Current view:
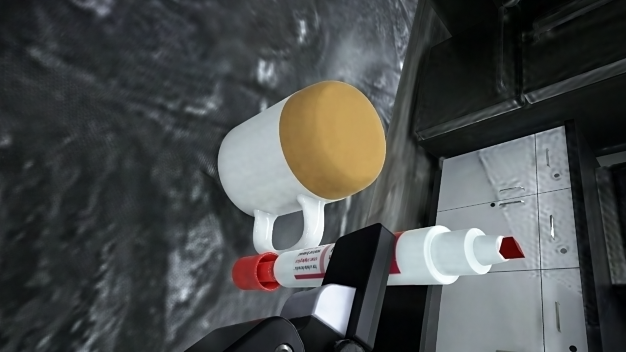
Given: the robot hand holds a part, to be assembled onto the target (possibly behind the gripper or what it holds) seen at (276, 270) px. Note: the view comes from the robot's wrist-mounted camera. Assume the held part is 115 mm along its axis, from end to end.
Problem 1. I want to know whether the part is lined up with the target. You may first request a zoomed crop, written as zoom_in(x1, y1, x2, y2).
zoom_in(240, 230, 350, 340)
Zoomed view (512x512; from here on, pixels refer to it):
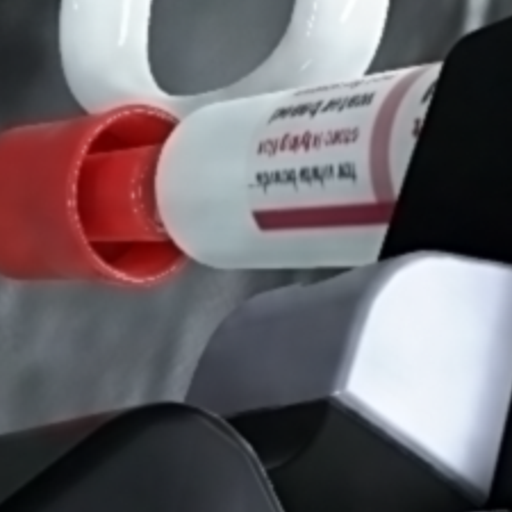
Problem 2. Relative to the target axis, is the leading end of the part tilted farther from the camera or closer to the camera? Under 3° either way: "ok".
Farther
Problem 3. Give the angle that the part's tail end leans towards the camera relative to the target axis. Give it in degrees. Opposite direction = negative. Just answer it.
9
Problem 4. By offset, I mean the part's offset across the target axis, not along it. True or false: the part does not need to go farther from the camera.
True
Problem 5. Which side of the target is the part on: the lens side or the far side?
the far side
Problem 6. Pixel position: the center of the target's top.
[169, 191]
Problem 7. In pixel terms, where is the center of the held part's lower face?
[224, 184]
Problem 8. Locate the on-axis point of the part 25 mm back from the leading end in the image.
[355, 172]
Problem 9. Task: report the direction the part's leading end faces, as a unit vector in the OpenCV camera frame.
[-0.54, 0.25, 0.80]
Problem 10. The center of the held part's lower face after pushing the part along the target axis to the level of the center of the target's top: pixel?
[212, 185]
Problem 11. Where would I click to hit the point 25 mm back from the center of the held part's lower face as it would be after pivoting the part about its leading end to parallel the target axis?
[389, 171]
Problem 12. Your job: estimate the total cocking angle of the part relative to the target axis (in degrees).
9°
